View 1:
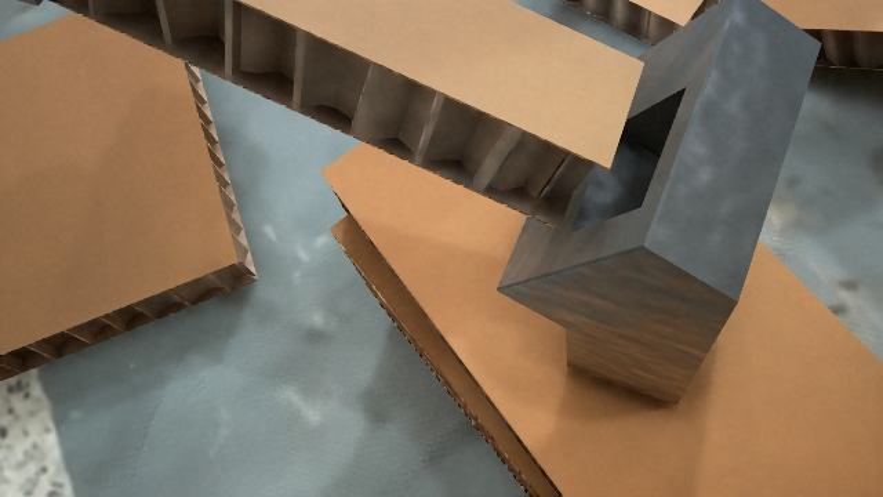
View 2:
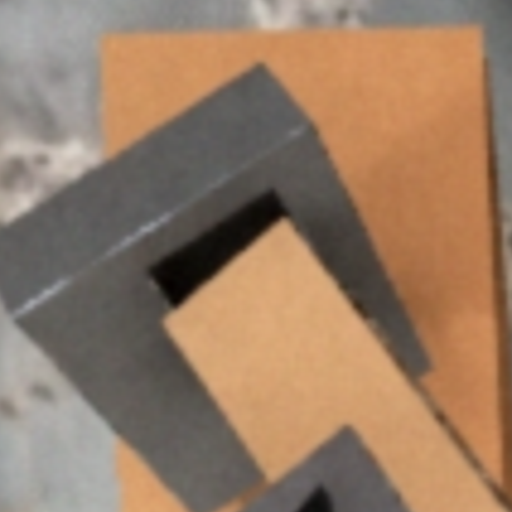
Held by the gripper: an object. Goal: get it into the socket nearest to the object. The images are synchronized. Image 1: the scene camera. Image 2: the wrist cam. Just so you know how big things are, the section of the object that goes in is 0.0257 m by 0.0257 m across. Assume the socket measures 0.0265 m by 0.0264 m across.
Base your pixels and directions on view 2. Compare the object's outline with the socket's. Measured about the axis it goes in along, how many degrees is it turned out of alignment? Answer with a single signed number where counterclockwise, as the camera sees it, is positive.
+10 degrees
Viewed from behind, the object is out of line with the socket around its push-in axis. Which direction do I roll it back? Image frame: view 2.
Clockwise
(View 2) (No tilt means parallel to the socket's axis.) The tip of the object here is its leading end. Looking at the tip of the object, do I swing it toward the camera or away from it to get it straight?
Away
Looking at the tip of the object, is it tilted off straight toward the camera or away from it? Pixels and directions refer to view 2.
Toward
